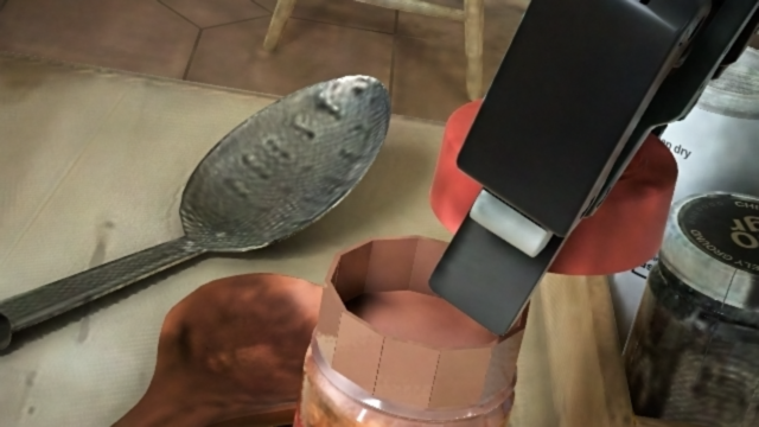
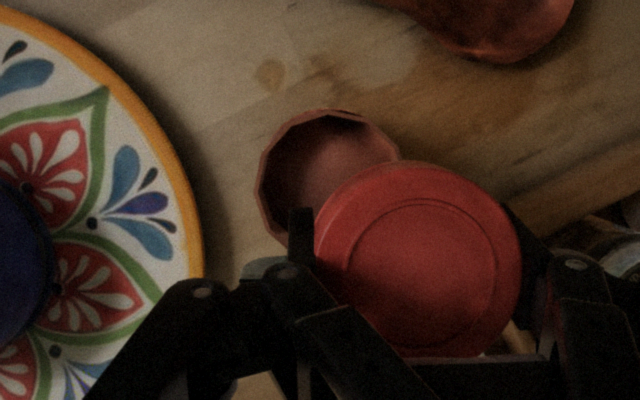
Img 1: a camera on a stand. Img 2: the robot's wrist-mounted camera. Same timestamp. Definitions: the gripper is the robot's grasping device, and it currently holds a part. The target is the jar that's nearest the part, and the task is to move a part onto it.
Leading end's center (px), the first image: [545, 215]
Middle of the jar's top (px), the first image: [428, 289]
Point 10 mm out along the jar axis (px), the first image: [436, 254]
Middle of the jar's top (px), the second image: [331, 189]
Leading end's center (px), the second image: [404, 257]
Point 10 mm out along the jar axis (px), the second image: [333, 193]
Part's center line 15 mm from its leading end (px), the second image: [415, 270]
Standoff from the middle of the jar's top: 19.4 mm
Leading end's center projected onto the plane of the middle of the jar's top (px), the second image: [393, 242]
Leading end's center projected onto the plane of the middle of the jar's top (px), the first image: [528, 282]

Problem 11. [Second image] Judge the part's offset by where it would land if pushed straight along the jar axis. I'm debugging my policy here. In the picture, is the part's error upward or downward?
Downward

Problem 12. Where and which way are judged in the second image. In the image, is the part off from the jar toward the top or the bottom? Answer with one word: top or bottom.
bottom

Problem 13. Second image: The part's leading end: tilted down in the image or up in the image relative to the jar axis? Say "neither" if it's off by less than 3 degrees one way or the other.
neither

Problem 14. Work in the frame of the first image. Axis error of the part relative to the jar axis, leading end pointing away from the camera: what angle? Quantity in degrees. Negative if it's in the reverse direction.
-1

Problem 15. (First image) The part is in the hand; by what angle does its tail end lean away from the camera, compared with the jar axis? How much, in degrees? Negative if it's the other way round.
1
